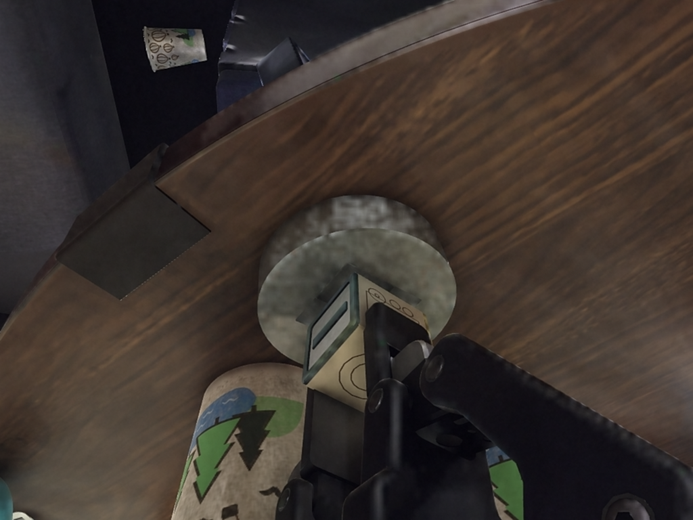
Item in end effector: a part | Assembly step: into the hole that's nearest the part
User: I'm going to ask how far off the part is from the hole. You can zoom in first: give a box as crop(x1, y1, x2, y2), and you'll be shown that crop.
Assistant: crop(220, 160, 500, 440)
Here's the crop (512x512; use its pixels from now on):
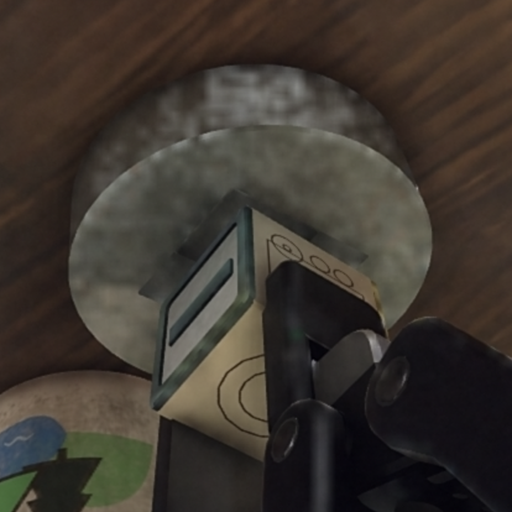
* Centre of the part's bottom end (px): (267, 293)
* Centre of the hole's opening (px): (253, 274)
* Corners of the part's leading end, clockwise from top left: (245, 201), (376, 280), (286, 375), (159, 306)
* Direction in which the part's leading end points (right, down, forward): [0.00, -0.49, 0.87]
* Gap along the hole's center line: 5.5 mm
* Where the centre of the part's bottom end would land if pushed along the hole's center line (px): (263, 273)
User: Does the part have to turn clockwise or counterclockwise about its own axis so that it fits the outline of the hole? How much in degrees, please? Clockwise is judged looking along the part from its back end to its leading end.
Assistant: 1° clockwise
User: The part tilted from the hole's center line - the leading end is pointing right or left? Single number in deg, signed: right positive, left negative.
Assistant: 4
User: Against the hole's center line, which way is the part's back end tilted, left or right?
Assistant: Left
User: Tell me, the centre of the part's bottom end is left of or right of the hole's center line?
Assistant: Right
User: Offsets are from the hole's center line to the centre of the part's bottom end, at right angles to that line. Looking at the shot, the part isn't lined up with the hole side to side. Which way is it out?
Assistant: Right
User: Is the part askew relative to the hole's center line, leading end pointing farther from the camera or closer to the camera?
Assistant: Farther
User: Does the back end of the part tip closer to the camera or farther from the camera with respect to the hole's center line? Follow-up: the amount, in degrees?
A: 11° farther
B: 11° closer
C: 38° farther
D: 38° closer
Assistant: B
